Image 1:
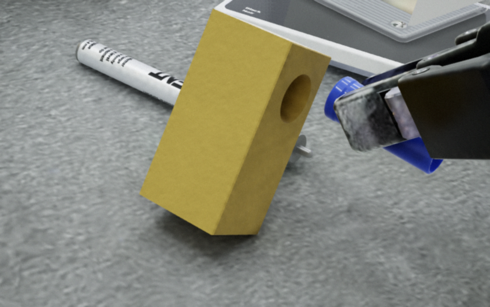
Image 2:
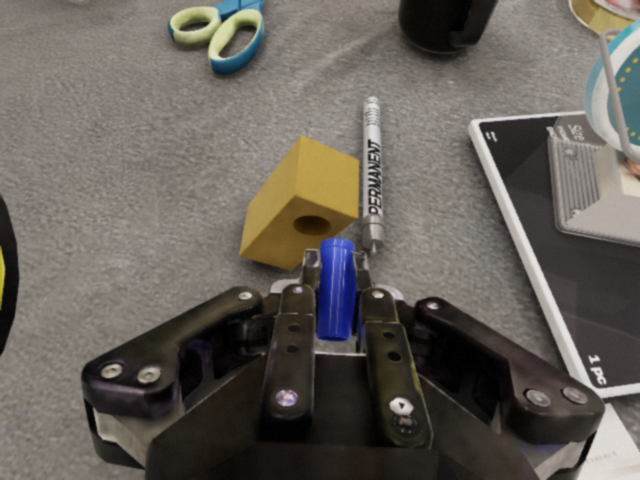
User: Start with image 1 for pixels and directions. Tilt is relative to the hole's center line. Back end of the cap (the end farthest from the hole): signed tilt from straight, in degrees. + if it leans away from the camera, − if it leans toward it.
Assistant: 4°

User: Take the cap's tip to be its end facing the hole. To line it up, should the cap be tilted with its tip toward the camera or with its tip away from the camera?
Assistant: Tilt it 4° with its tip away from the camera.

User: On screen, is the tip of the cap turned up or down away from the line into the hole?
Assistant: up

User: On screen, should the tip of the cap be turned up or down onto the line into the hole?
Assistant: down

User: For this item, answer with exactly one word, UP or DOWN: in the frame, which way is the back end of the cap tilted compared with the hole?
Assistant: DOWN

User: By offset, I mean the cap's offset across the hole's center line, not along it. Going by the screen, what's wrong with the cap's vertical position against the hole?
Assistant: It's high

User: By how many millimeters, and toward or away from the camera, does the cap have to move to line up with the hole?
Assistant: 10.8 mm toward the camera.

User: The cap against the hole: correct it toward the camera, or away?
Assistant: toward the camera

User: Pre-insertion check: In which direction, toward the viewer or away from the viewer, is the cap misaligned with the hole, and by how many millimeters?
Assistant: Away from the viewer, 10.8 mm
